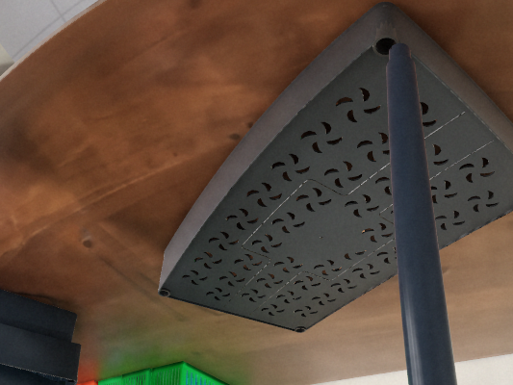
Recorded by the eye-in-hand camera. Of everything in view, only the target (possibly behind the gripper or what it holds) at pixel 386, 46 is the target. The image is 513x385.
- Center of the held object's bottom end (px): x=399, y=51
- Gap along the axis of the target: 19 mm
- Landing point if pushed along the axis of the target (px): x=398, y=38
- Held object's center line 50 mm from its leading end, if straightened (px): x=404, y=96

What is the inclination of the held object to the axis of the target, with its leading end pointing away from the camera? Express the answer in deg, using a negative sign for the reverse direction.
-1.3

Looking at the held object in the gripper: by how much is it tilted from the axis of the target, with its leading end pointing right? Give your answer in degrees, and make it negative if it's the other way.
0.7

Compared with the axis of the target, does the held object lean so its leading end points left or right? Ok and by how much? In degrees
Right, 0.7°

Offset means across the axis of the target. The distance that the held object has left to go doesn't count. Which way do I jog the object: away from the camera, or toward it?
away

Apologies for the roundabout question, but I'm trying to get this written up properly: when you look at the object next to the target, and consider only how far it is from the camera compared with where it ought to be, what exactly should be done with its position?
Move it farther from the camera
